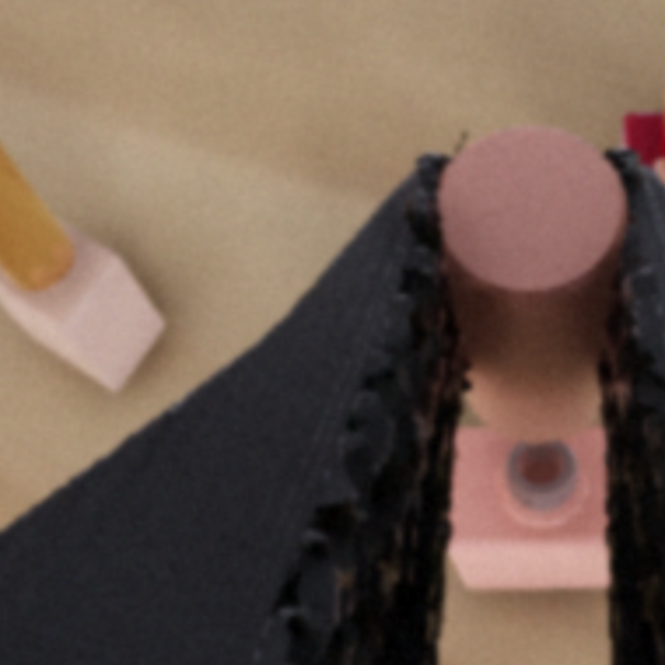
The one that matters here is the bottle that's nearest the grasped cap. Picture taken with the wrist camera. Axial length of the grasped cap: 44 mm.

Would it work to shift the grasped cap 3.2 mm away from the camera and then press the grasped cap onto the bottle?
No. Tilt the grasped cap's tail end 6 degrees away from the camera, pivoting on its lower end. Then make that move, and guide it straight on.
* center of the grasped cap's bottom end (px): (537, 371)
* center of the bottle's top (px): (540, 464)
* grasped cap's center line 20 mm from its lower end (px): (534, 312)
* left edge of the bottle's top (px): (506, 467)
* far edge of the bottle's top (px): (537, 433)
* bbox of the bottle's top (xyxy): [507, 434, 573, 495]
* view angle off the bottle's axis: 18 degrees
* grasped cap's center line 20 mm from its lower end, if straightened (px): (531, 293)
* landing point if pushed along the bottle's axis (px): (547, 483)
